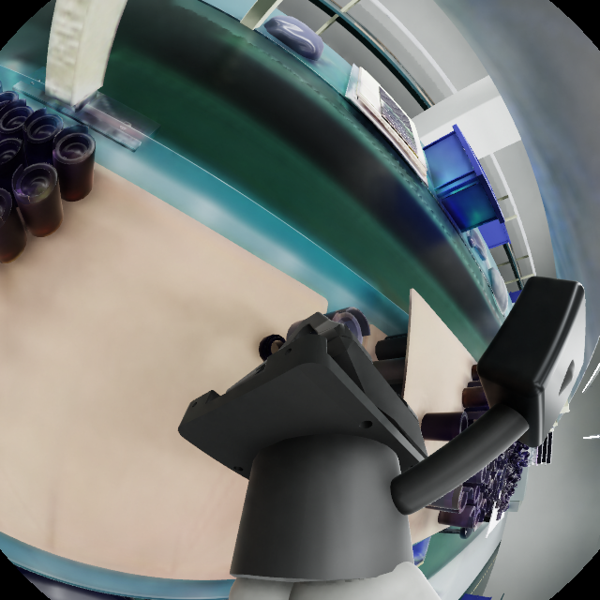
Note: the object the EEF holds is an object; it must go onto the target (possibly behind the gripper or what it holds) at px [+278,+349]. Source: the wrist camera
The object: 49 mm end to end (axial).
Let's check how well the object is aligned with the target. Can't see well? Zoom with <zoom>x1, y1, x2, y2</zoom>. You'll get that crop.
<zoom>250, 270, 380, 400</zoom>
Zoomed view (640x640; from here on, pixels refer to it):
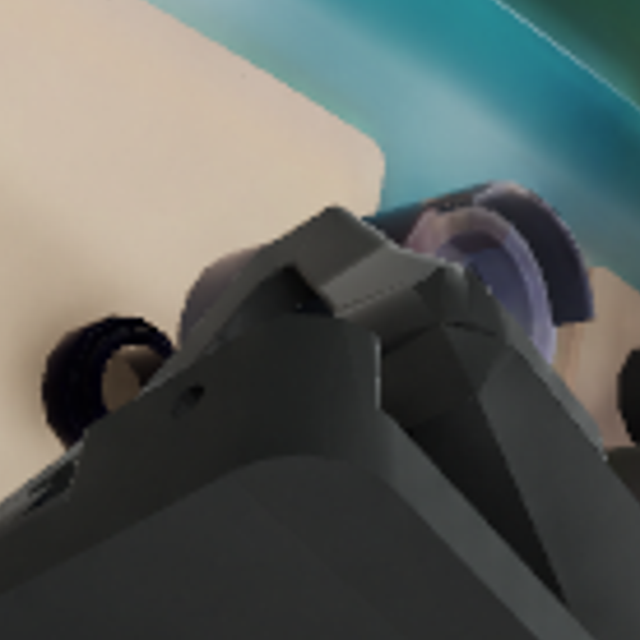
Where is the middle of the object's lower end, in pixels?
(258, 352)
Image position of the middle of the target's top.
(141, 388)
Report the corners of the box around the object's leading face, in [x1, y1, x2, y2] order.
[174, 251, 333, 455]
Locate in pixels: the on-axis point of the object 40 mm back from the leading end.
(465, 314)
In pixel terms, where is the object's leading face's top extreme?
(239, 250)
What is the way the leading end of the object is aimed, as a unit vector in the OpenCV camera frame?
[-0.64, 0.23, 0.74]
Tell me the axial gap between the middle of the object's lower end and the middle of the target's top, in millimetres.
26.7 mm
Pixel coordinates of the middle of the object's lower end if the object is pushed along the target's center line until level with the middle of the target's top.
(153, 372)
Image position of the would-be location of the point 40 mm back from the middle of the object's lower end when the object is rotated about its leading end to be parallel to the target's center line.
(461, 310)
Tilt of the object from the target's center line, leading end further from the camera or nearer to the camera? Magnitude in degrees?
nearer, 1 deg
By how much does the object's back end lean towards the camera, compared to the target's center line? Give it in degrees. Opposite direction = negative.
-1
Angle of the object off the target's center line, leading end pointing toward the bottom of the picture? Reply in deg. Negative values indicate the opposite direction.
-1
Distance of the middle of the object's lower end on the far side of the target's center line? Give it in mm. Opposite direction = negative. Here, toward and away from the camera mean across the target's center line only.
3.0
